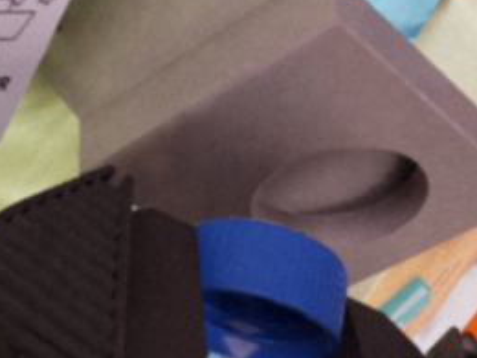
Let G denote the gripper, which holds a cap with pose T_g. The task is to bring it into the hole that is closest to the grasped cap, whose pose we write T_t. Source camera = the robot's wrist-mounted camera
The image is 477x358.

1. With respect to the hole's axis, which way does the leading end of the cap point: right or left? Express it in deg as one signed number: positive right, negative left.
19

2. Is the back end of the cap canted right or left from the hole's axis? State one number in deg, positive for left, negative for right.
19

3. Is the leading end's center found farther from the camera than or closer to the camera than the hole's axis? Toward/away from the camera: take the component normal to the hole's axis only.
Closer

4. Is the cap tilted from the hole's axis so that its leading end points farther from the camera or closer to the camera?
Closer

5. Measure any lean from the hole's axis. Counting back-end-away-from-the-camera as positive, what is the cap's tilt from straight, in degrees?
4 degrees
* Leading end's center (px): [263, 257]
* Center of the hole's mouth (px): [339, 201]
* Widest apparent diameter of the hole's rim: 179 px
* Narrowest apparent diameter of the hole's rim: 100 px
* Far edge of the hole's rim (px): [344, 248]
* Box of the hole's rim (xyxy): [251, 146, 428, 249]
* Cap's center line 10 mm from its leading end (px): [251, 308]
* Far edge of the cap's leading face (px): [273, 294]
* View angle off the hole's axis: 56°
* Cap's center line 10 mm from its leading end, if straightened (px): [269, 307]
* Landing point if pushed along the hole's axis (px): [257, 202]
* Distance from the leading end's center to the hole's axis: 15.7 mm
